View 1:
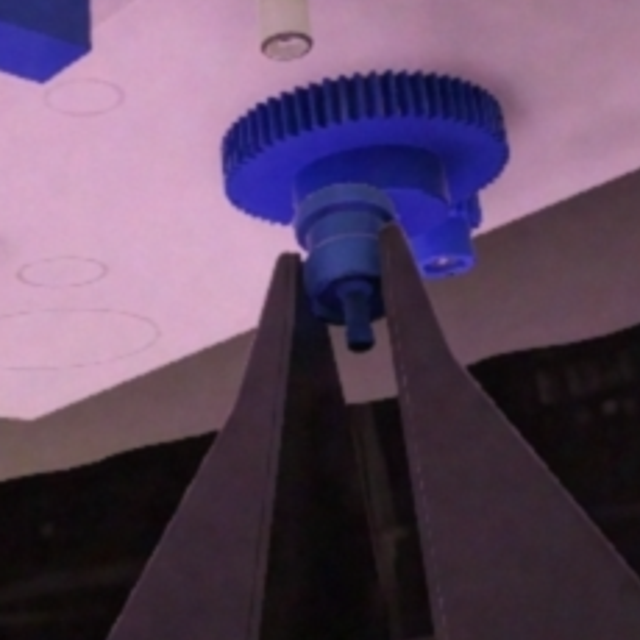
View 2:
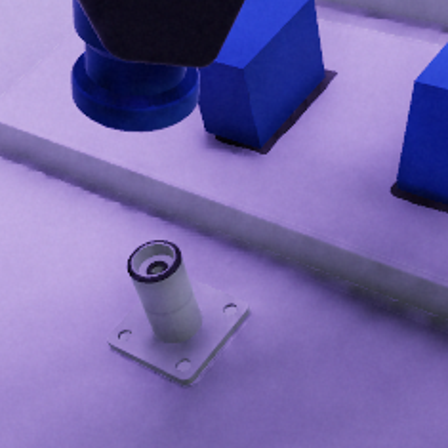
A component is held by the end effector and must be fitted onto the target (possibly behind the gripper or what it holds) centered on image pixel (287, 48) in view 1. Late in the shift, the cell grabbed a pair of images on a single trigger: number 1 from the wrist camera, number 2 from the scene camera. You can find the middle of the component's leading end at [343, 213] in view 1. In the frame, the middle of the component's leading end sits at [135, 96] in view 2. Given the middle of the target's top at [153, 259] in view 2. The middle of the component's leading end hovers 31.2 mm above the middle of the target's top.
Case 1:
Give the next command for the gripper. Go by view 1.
Swing the component's back end 16.2 deg further from the camera, pivoting on its leading end. Shift the component 0.0054 m to the left and 0.0053 m further from the camera. Then guide it straight on.
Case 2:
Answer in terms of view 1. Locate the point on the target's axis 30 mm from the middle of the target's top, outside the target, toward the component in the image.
[307, 222]
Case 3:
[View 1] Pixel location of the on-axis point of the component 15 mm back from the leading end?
[355, 300]
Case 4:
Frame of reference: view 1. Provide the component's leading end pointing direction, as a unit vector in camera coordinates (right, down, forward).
[-0.11, -0.73, 0.67]
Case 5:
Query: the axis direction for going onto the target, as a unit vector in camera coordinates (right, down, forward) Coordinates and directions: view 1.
[-0.12, -0.89, 0.44]
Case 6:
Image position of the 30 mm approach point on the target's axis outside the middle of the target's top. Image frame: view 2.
[91, 92]
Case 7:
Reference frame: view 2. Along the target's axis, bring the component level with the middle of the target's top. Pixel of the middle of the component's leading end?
[194, 274]
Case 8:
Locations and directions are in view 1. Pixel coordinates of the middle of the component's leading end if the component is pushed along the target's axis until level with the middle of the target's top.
[319, 27]
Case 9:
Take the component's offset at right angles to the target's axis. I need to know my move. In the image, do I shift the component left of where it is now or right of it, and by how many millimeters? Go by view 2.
Left of it, 4.8 mm
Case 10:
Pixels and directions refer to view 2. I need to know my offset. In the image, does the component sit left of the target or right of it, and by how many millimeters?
Right of it, 4.8 mm
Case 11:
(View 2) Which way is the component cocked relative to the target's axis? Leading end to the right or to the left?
left
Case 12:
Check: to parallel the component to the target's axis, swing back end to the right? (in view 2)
no
